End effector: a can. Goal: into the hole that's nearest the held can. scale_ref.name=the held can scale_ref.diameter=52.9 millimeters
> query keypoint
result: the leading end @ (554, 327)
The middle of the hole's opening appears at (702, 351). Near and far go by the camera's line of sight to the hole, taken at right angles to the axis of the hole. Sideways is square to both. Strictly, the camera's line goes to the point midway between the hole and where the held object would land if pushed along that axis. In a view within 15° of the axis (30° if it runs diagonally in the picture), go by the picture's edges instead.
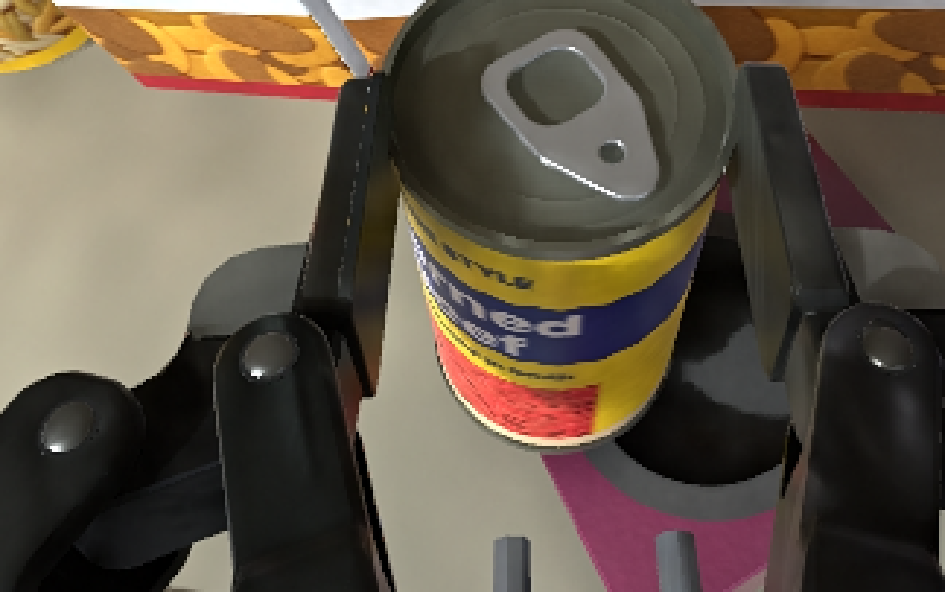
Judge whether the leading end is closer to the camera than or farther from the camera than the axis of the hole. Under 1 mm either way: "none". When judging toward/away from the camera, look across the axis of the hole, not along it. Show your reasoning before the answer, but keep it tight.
Leading end at (554, 327), hole at (702, 351)
Gap along the axis ≈ 7.7 mm
Pushed straight in, it lands at (561, 338)
Its miss has a component of 74.8 px farther from the camera
Scale that way ≈ 4.48 px/mm
Offset = 74.8 / 4.48 = 16.7 mm
So: Farther

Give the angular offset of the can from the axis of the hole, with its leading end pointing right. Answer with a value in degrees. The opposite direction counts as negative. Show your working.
Leading end at (554, 327)
50 mm back along its center line: (556, 221)
If it were straight, that would be at (497, 241)
The difference has a component of 62.2 px right
At about 5.58 px/mm, that's 62.2 / 5.58 = 11.1 mm
Its top leans asin(11.1 / 50) = 13° that way, so its leading end points left
So: -13

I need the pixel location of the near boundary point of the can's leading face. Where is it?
(603, 444)

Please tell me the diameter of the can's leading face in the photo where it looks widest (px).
239

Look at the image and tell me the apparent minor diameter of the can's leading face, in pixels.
232
